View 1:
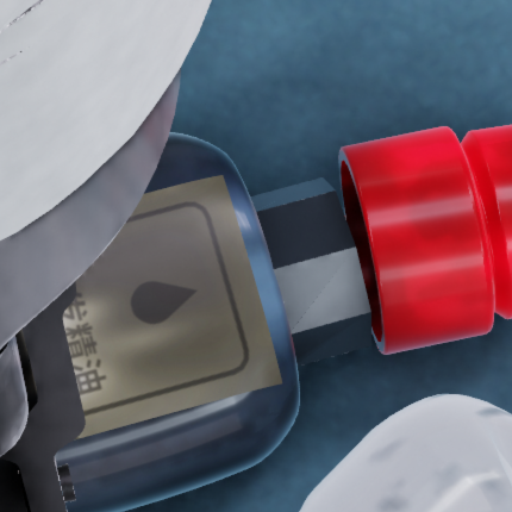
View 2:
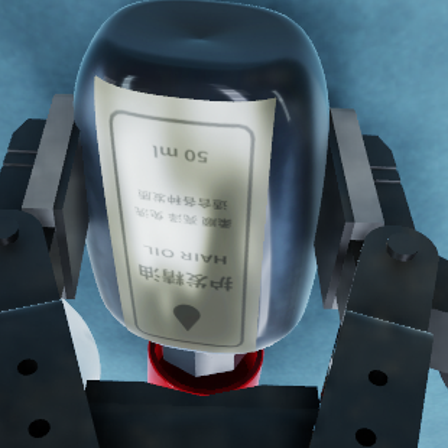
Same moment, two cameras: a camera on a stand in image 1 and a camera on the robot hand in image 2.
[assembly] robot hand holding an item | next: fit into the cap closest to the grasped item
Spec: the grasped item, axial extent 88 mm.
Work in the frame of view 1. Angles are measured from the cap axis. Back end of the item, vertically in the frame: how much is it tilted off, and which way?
4°, down
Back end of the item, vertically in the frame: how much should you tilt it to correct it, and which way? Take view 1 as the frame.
4°, up
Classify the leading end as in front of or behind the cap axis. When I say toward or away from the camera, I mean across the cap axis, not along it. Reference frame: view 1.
behind
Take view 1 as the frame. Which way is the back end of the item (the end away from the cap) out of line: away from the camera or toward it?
Toward it
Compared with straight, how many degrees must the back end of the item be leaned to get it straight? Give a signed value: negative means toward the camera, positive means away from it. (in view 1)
+3°
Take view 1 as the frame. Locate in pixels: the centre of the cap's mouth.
(361, 251)
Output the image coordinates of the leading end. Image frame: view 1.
(347, 261)
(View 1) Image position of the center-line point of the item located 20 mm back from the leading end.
(217, 296)
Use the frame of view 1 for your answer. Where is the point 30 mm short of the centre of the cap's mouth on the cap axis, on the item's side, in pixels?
(162, 291)
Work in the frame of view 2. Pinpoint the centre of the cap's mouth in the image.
(206, 347)
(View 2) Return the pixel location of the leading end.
(205, 336)
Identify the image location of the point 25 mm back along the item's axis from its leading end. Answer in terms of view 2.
(204, 274)
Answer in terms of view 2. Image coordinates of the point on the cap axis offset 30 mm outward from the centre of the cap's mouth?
(214, 270)
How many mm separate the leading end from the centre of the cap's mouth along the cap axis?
2 mm
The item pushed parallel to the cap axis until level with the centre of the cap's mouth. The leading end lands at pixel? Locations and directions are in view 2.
(204, 341)
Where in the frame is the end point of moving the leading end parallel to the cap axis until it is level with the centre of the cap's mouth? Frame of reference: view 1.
(361, 258)
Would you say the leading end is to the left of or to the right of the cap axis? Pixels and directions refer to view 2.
left
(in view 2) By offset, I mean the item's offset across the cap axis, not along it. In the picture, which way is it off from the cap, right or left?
left
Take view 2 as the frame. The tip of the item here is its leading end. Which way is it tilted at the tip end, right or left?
right
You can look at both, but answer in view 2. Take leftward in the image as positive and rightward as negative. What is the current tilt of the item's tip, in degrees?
-4°
